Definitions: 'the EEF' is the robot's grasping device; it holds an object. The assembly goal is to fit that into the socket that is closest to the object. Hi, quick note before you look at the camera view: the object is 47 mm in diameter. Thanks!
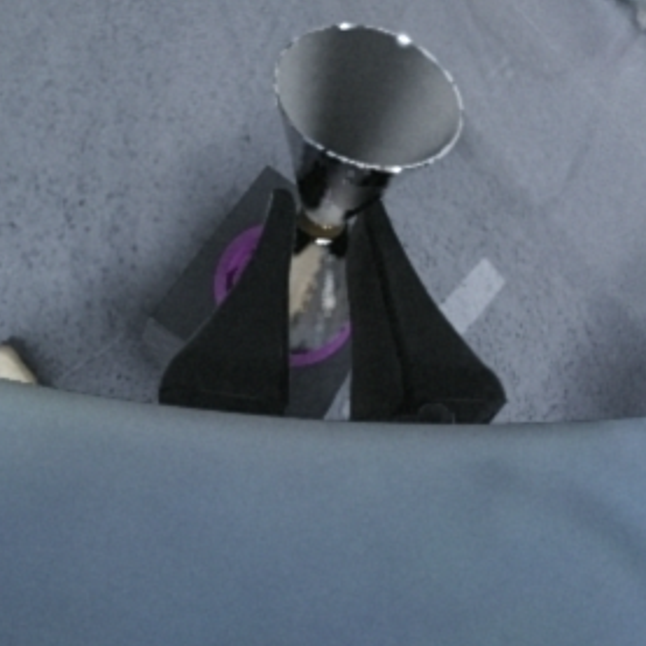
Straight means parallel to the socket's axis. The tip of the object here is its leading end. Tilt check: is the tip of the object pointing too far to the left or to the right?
right
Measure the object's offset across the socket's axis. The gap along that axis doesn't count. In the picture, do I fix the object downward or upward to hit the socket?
Fix it upward in the picture.
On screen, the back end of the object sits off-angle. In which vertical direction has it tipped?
Up
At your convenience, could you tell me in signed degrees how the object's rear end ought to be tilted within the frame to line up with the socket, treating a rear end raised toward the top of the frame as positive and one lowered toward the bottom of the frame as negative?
-3.5°
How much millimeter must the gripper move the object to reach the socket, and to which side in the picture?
2 mm to the right
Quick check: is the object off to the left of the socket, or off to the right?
It's off to the left.
